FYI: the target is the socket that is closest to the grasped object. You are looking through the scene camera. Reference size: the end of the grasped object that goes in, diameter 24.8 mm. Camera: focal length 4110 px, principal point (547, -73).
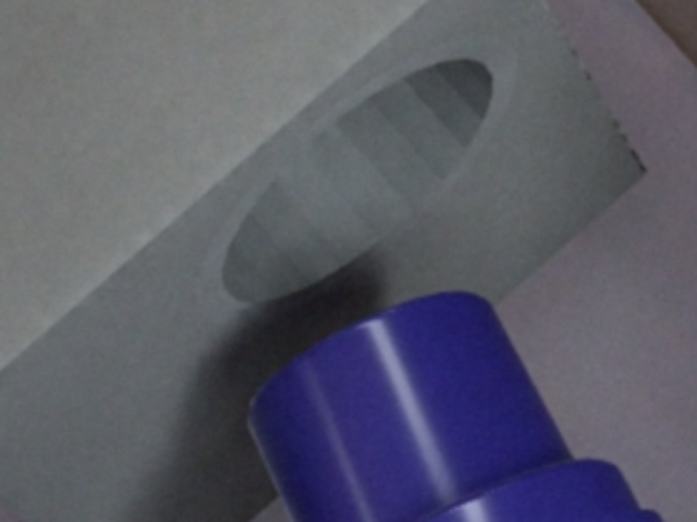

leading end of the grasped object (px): (365, 354)
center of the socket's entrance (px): (359, 182)
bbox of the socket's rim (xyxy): [221, 58, 492, 303]
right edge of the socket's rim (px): (489, 69)
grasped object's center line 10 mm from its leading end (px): (413, 451)
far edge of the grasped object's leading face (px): (390, 378)
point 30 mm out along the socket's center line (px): (571, 425)
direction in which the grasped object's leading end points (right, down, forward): [-0.44, -0.84, 0.32]
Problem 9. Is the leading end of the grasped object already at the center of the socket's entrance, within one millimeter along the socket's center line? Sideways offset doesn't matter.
no
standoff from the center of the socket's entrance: 10.8 mm
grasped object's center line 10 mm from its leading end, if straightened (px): (434, 435)
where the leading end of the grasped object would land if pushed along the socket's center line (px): (291, 268)
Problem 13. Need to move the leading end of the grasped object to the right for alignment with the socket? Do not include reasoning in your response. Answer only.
yes
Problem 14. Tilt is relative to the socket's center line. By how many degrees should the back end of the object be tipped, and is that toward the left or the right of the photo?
14°, toward the right.
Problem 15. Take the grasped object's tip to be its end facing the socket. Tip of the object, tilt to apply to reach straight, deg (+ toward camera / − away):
-3°
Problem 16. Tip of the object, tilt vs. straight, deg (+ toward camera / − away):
3°
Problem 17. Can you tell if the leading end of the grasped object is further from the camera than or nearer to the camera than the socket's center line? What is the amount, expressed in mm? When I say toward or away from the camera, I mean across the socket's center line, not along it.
5.6 mm further
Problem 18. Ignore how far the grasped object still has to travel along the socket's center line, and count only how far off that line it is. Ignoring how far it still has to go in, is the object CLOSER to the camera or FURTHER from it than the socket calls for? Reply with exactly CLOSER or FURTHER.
FURTHER
